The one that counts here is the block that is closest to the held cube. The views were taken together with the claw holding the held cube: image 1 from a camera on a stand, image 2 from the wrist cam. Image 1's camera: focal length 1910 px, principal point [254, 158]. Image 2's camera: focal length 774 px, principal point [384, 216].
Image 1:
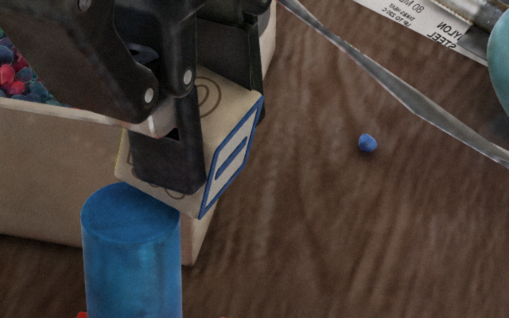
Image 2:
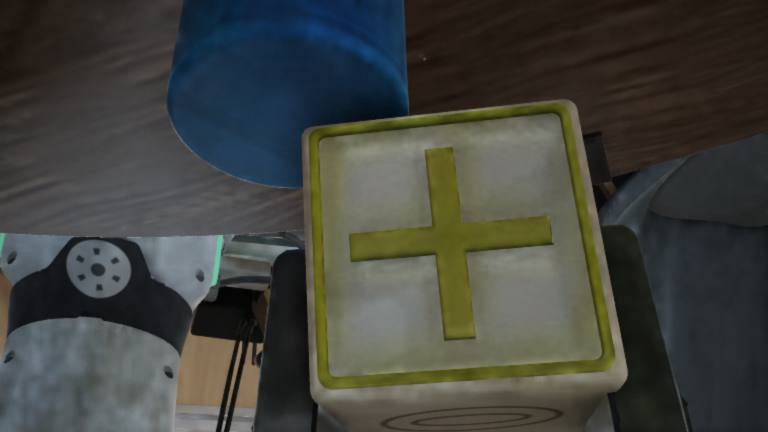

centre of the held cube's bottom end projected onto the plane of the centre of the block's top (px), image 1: [179, 183]
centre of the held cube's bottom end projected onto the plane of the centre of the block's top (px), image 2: [440, 138]
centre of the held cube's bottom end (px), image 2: [443, 172]
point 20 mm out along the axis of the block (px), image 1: [127, 160]
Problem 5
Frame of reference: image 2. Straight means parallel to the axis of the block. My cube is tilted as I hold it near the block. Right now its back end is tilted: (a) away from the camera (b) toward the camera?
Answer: a
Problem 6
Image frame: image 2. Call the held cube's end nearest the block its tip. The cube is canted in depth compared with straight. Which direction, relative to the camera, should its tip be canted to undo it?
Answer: Away from the camera
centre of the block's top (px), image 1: [130, 211]
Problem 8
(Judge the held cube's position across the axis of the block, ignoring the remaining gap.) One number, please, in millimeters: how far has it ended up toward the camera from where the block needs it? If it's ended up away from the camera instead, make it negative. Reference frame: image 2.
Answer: -3 mm
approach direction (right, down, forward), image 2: [-0.02, -0.83, 0.55]
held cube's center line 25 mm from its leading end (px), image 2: [458, 374]
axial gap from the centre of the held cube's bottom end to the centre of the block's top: 5 mm
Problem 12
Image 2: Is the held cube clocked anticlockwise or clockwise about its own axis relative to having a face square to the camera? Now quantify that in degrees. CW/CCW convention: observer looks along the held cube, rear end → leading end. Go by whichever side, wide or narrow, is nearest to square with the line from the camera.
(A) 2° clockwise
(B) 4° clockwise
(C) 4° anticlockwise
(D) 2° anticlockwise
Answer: D
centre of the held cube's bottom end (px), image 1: [179, 170]
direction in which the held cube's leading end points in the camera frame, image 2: [-0.03, -0.91, 0.41]
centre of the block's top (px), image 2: [289, 122]
